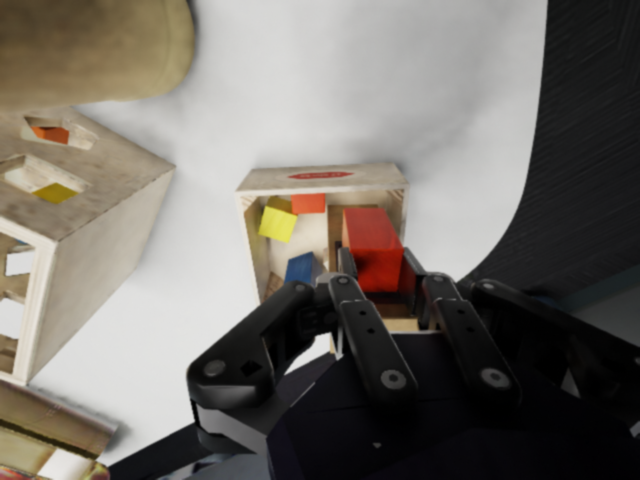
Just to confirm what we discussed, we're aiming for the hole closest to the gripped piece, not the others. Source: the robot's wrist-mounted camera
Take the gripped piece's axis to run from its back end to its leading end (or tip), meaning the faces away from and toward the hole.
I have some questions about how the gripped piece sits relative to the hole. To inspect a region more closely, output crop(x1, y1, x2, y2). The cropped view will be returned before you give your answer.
crop(310, 200, 430, 320)
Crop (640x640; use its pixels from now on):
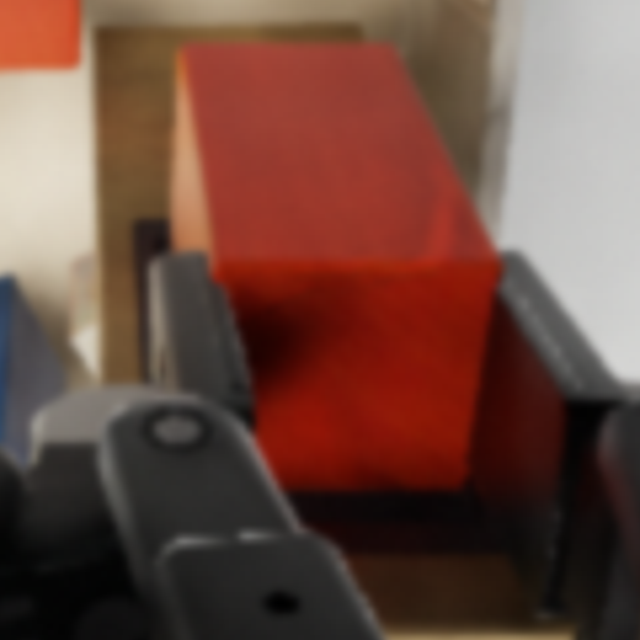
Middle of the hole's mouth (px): (293, 359)
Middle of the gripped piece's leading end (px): (300, 346)
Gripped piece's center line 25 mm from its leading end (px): (317, 164)
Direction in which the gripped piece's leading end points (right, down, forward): [0.00, 0.88, 0.48]
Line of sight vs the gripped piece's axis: 57 degrees
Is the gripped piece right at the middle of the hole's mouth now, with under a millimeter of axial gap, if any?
Yes
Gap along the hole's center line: 1 mm
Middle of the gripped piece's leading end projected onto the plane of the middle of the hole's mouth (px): (300, 351)
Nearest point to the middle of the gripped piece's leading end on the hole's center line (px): (293, 354)
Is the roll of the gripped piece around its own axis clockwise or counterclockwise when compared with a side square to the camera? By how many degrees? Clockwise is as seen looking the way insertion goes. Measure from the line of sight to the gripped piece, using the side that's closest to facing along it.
Counterclockwise, 10 degrees
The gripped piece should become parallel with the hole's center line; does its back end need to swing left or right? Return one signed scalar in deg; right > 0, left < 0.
-1
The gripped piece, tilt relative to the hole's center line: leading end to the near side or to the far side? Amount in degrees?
Near side, 1 degree
